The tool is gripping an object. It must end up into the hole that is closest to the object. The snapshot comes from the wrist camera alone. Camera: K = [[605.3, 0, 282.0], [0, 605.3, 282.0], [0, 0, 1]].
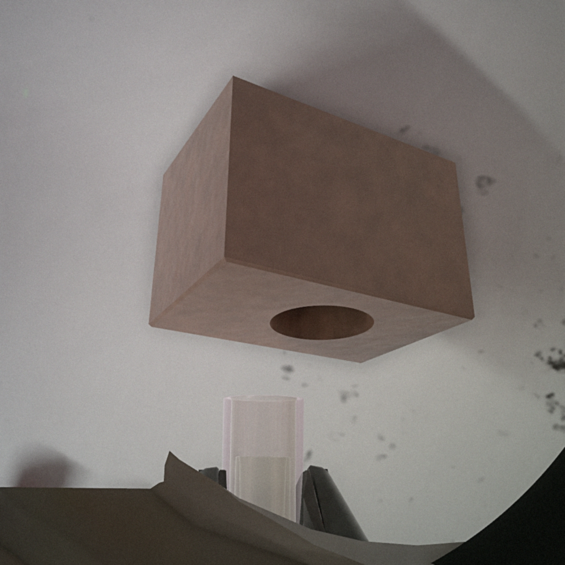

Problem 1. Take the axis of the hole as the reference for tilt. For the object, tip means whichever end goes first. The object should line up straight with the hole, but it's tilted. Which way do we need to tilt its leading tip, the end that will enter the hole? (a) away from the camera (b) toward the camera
a
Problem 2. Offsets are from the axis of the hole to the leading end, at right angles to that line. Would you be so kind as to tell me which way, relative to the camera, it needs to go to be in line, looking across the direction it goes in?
Away from the camera
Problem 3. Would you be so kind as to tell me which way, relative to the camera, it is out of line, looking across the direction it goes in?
Toward the camera
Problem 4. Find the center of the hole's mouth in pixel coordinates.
(321, 324)
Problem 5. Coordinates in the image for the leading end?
(263, 398)
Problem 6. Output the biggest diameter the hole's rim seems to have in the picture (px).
104
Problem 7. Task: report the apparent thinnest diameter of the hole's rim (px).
35
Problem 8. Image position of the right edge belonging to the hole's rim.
(373, 324)
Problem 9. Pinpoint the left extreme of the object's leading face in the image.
(223, 397)
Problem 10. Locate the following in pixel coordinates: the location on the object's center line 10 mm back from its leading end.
(263, 453)
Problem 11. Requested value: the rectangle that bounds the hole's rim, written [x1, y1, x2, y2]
[269, 305, 373, 339]
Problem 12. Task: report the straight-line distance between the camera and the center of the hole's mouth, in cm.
12.1 cm
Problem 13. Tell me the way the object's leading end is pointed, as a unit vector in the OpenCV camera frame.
[0.01, -0.97, 0.26]
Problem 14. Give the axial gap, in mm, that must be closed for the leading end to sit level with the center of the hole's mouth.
15.2 mm
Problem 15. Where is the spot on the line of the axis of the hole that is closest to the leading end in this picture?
(323, 399)
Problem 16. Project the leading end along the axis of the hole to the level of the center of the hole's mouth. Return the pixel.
(265, 321)
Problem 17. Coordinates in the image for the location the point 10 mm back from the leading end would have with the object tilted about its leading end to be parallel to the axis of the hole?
(262, 452)
